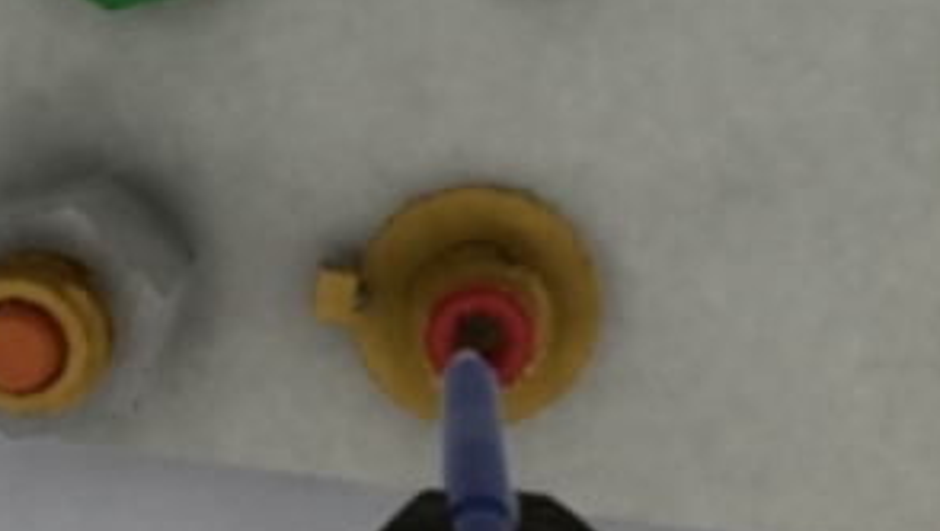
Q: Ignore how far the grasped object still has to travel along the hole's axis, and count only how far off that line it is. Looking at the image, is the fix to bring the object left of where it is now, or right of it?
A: The fix is to bring it right.

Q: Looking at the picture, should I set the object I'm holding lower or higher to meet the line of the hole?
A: lower

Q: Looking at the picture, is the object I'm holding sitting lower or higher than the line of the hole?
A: higher
